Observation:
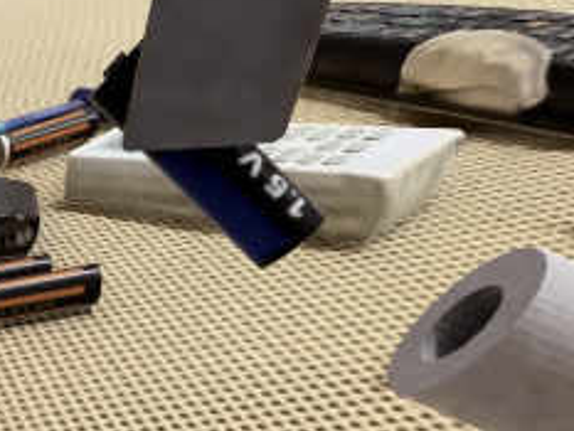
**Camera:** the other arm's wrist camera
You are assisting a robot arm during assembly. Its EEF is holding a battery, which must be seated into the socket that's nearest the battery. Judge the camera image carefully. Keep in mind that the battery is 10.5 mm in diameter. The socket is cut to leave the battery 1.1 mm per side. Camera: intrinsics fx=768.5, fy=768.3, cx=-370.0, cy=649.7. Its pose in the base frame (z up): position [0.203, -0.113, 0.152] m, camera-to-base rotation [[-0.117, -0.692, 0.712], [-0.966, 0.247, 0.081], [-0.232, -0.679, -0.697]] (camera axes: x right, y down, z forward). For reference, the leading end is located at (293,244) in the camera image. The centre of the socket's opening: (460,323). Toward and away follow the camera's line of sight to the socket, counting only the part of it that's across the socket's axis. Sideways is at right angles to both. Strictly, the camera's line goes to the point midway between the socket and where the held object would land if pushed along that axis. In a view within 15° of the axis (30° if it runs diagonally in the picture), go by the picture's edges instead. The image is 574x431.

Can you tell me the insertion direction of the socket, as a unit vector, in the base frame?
[-0.46, -0.76, -0.46]
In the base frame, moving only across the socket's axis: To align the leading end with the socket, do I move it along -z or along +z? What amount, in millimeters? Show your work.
Move toward the bottom of the picture ≈ 1.0 mm, along [-0.01, 0.52, -0.86]
Move to the far side ≈ -2.1 mm, along [0.89, -0.39, -0.25]
z: 1.0 × -0.86 + -2.1 × -0.25 = -0.3 mm
Answer: -z, 0.3 mm
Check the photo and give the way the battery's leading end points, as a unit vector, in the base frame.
[-0.53, -0.54, -0.66]
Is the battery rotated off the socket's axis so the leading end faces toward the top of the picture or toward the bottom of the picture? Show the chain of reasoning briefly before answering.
Leading end at (293,244)
30 mm back along its center line: (170,121)
If it were straight, that would be at (129,175)
The difference has a component of 67.1 px toward the top of the picture
At about 7.74 px/mm, that's 67.1 / 7.74 = 8.7 mm
Its back end leans asin(8.7 / 30) = 17° that way, so its leading end points toward the bottom of the picture
Answer: Down
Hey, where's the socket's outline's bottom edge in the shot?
(423,359)
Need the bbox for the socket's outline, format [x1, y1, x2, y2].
[420, 284, 503, 360]
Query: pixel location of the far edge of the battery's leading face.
(285,242)
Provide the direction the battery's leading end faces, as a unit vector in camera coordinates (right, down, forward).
[0.73, 0.68, 0.04]
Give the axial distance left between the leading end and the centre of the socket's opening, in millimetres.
29.5 mm
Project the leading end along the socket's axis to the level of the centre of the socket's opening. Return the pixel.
(459,314)
